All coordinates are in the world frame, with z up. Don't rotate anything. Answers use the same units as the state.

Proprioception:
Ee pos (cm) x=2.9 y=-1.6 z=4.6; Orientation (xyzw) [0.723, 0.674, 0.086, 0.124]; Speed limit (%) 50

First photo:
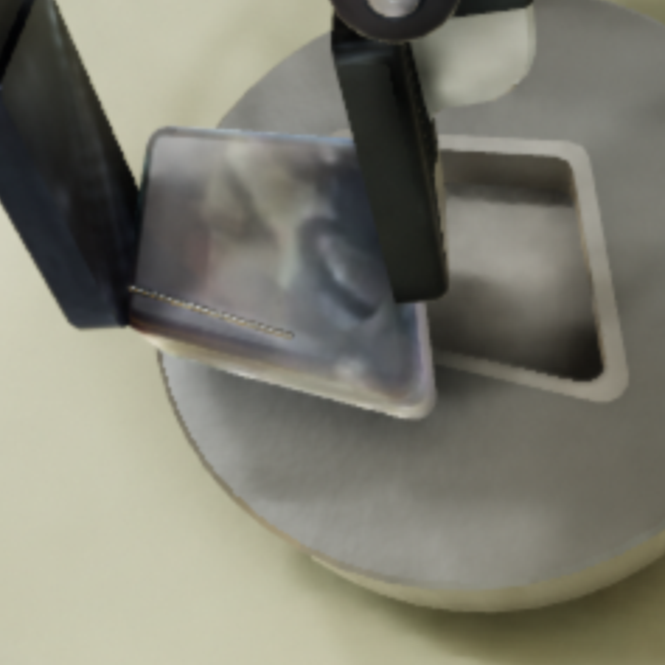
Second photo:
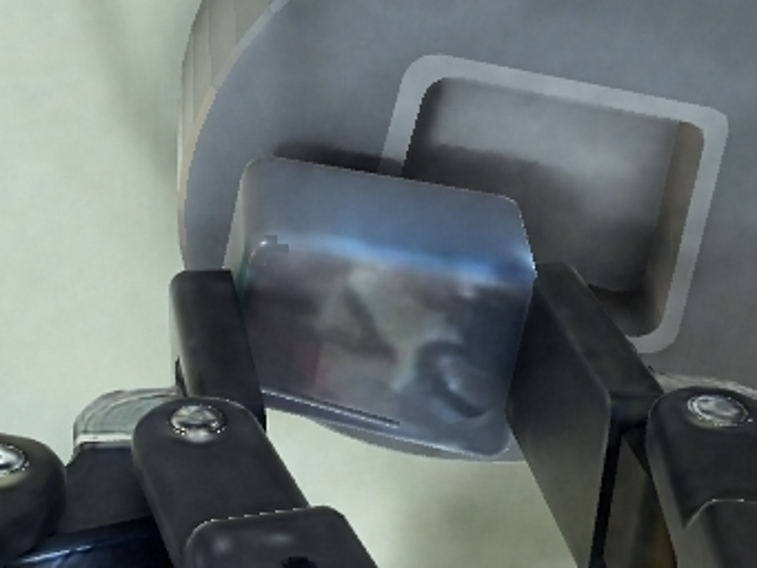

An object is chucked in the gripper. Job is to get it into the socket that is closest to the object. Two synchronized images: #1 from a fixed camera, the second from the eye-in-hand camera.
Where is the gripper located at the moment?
x=2.9 y=-1.6 z=4.6
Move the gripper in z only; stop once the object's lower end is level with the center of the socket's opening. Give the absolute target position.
x=2.9 y=-1.6 z=4.1
